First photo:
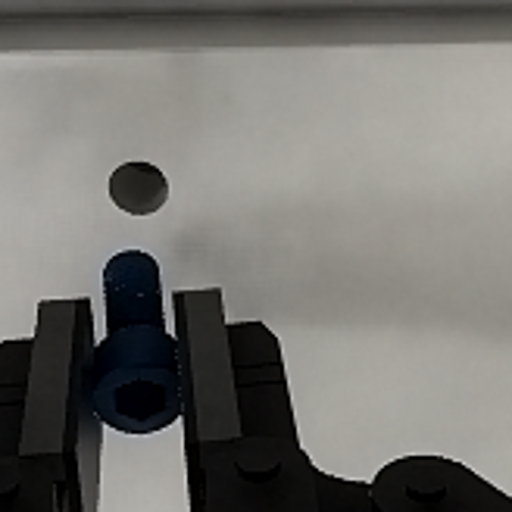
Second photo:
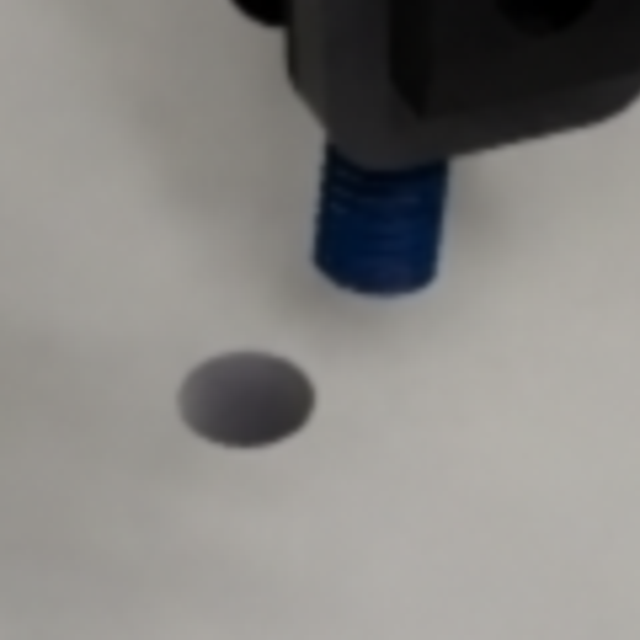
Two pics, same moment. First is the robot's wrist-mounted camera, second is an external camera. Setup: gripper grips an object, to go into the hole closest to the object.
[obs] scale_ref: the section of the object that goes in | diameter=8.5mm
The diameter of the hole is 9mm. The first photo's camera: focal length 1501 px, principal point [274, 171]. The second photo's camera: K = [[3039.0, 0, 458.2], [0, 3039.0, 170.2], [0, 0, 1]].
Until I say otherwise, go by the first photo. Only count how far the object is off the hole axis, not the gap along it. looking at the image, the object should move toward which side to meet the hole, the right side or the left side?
the left side
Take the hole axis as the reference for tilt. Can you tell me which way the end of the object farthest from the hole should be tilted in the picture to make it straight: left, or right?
Left
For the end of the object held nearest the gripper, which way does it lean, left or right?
right
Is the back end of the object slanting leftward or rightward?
It slants rightward.
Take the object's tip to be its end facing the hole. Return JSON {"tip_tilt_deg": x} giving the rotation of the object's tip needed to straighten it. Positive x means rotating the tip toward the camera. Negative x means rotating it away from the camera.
{"tip_tilt_deg": -4}
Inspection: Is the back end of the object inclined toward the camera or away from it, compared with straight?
The back end is inclined 4° away from the camera.
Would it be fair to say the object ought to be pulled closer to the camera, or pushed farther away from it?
pulled
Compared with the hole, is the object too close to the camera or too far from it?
Too far
